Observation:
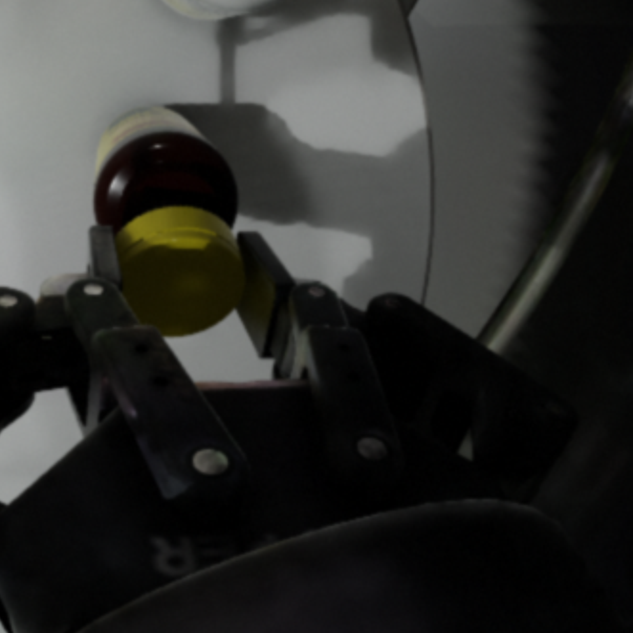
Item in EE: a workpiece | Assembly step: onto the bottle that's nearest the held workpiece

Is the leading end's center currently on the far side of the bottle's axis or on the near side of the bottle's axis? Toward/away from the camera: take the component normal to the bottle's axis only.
far side

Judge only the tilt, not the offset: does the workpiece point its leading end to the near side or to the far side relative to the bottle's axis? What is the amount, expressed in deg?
19° to the near side
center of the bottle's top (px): (173, 222)
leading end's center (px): (172, 259)
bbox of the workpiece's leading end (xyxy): [106, 205, 237, 306]
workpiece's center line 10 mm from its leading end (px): (177, 282)
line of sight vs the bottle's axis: 18°
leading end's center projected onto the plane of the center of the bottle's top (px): (169, 249)
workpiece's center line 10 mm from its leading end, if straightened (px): (176, 272)
